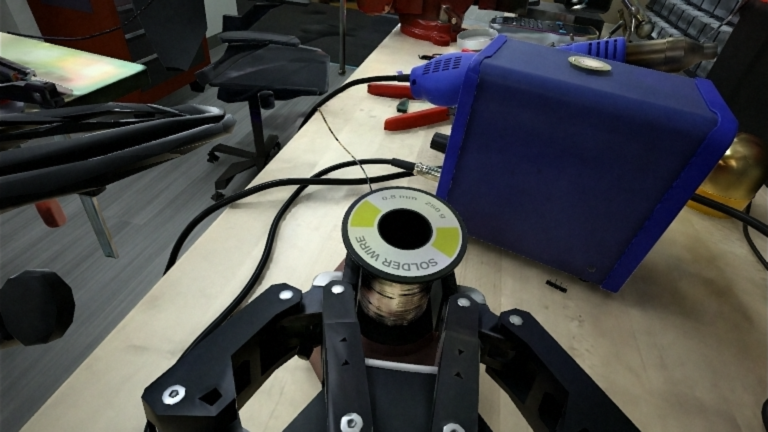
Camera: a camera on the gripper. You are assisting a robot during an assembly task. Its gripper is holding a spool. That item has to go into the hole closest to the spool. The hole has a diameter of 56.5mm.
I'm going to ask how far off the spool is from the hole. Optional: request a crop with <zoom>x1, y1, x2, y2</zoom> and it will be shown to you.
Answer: <zoom>240, 82, 590, 432</zoom>
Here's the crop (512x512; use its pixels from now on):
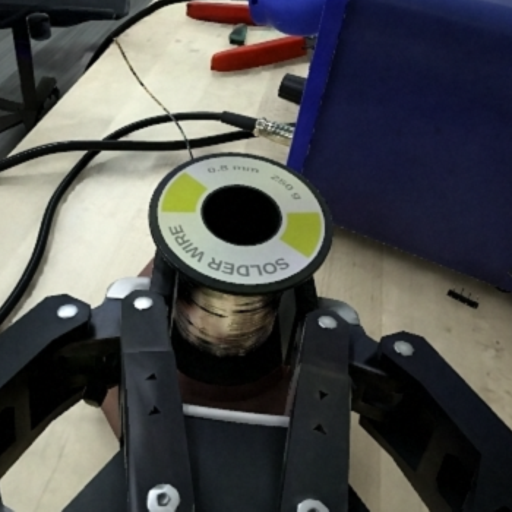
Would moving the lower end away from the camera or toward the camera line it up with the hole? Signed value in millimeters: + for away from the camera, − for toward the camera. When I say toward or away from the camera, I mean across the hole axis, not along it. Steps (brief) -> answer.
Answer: Lower end at [222, 314], hole at [220, 330]
Gap along the axis ≈ 4.8 mm
Pushed straight in, it lands at [221, 322]
Its miss has a component of 7.7 px away from the camera
Scale that way ≈ 2.23 px/mm
Offset = 7.7 / 2.23 = 3.5 mm
So: -3.5
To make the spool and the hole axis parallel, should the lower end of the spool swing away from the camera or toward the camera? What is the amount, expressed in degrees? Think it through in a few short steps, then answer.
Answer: If it were straight, the spool would be seen about 39° from end-on
It's seen about 33° from end-on
Its top leans 39 - 33 = 6° toward the camera, so its lower end points away from the camera
So: Toward, 6°
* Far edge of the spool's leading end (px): [233, 256]
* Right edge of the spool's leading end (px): [298, 329]
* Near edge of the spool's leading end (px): [209, 385]
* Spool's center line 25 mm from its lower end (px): [230, 273]
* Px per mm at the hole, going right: 2.8
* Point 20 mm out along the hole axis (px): [226, 294]
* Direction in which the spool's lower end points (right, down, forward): [-0.09, 0.69, 0.72]
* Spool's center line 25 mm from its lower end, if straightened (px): [231, 267]
